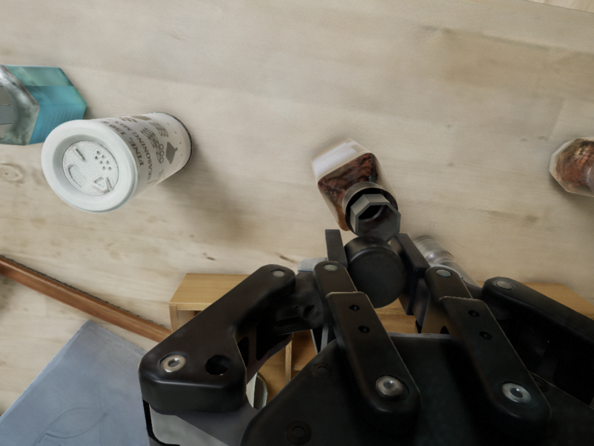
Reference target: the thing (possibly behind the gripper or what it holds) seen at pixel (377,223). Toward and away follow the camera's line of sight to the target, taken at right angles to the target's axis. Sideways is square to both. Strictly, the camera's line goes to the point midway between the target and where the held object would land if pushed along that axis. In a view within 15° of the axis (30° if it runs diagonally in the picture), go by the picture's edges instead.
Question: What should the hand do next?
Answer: Tilt the gripped part's tail end 4.8 deg away from the viewer, pivoting on its leading end. Move the gripped part 13.2 mm to the right and 12.0 mm toward the viewer. Then guide it straight on.
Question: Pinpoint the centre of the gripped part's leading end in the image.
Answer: [366, 263]
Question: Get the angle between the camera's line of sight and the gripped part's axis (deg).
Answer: 23.7
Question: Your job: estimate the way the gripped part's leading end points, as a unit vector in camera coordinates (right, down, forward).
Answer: [0.01, -0.25, 0.97]
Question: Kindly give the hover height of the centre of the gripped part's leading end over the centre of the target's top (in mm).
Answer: 5.8
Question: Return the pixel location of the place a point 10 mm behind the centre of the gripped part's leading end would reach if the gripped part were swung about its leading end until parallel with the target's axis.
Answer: [371, 273]
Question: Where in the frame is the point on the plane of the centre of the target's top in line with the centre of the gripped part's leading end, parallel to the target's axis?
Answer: [364, 257]
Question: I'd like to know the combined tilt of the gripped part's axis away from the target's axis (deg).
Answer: 5.0
